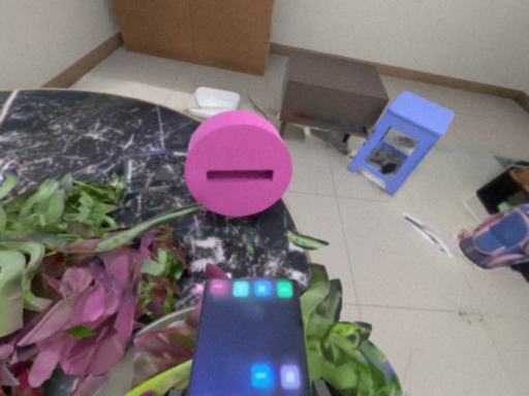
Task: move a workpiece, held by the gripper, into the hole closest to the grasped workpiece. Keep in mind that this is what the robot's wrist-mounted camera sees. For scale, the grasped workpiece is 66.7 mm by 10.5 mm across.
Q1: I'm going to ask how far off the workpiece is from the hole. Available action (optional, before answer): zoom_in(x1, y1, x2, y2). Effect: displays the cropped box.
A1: zoom_in(130, 96, 430, 396)
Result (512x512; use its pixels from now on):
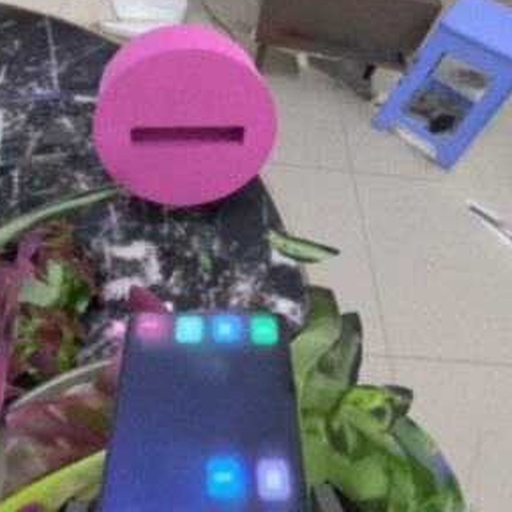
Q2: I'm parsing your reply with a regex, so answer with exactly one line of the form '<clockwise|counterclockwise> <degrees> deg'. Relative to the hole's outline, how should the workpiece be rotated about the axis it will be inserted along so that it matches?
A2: clockwise 3 deg
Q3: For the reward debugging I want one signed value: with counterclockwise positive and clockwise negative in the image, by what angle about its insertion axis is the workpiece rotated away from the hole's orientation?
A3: 3°
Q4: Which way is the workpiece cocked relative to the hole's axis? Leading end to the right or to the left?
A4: right
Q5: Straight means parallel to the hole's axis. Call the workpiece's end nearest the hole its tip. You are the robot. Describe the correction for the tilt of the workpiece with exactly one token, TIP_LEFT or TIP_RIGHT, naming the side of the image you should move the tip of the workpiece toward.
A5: TIP_LEFT
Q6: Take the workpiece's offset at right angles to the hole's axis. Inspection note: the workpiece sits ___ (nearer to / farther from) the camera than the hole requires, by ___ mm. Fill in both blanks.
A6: Farther from, 16.4 mm
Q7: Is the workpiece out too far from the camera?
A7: Yes
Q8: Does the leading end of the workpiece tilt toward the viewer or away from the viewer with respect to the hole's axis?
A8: toward
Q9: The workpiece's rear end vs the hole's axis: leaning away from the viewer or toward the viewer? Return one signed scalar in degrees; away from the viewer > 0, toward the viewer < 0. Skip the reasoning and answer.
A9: 8
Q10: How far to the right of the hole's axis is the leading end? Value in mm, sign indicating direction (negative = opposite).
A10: -5.3
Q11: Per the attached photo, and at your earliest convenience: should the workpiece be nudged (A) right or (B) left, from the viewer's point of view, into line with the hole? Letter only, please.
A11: A
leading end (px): [208, 315]
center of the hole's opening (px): [188, 137]
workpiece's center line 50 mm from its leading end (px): [205, 455]
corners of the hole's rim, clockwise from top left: [130, 127], [245, 126], [242, 146], [131, 149]
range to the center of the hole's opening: 25.6 cm
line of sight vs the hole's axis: 32°
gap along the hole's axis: 117.9 mm
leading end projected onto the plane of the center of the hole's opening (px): [184, 159]
